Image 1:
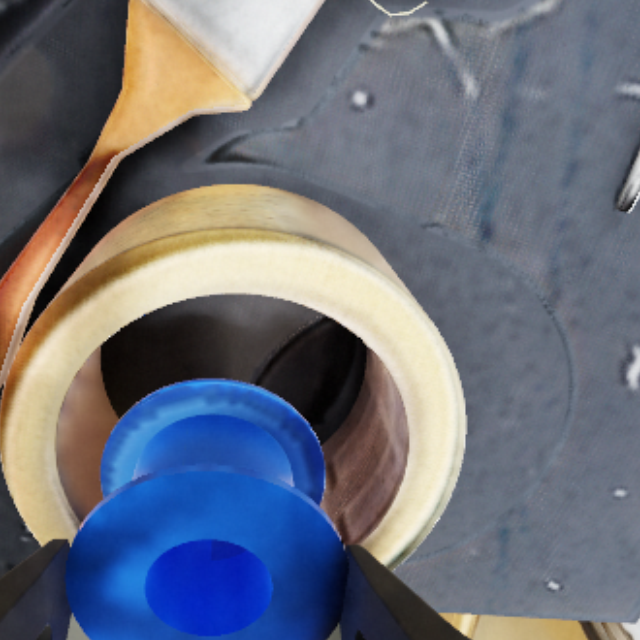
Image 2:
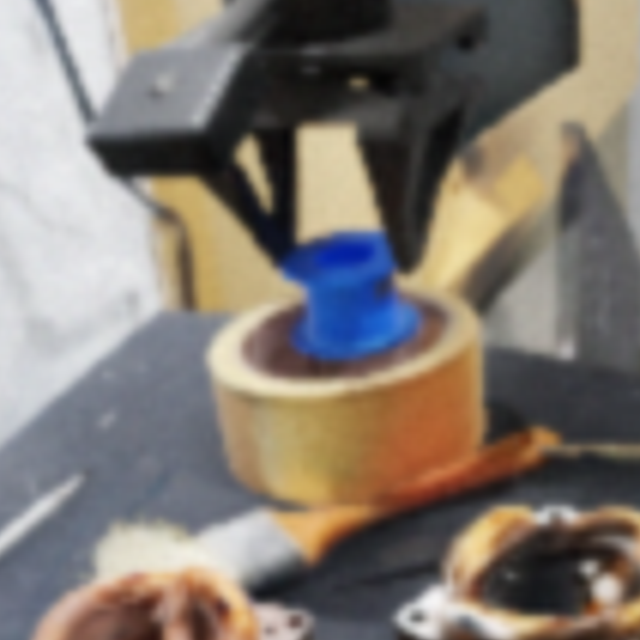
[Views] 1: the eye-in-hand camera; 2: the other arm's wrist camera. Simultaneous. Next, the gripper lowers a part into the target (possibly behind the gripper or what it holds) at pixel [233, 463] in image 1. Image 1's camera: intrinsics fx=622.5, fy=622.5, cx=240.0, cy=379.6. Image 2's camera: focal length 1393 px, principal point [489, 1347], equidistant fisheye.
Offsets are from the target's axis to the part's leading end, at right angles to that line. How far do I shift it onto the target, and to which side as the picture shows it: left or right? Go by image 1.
4.3 mm to the right

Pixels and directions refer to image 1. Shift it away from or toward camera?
Toward

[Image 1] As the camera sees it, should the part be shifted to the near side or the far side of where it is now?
the near side

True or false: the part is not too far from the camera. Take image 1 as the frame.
False
